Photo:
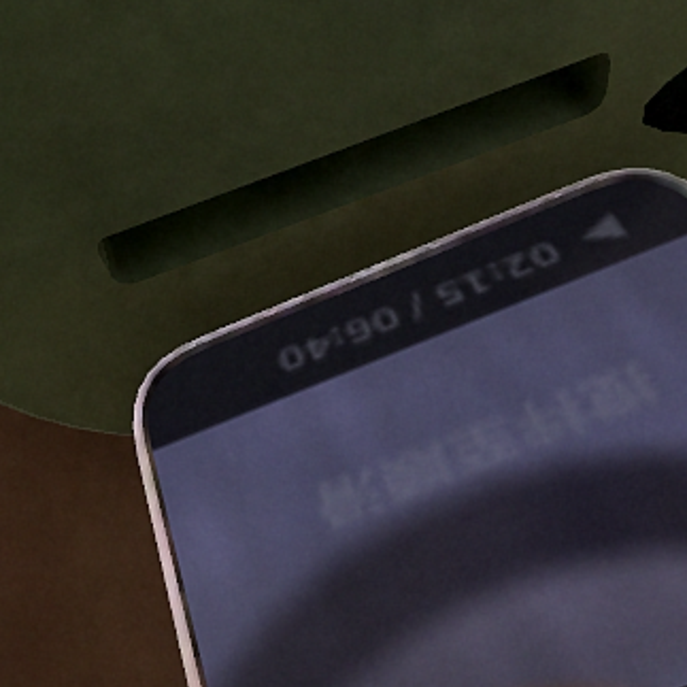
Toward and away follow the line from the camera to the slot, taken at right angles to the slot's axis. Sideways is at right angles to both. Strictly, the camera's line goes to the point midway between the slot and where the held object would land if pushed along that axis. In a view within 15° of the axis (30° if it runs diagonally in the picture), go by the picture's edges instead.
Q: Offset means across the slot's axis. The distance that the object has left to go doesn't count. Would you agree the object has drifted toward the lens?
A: No
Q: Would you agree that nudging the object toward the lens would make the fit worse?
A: No
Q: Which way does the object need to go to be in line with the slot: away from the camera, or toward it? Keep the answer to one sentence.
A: It needs to go toward the camera.
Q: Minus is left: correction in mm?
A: 2.7 mm
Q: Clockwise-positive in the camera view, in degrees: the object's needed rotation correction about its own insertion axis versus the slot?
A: 5°
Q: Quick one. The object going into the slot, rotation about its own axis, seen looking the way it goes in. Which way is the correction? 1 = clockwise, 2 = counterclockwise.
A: 1
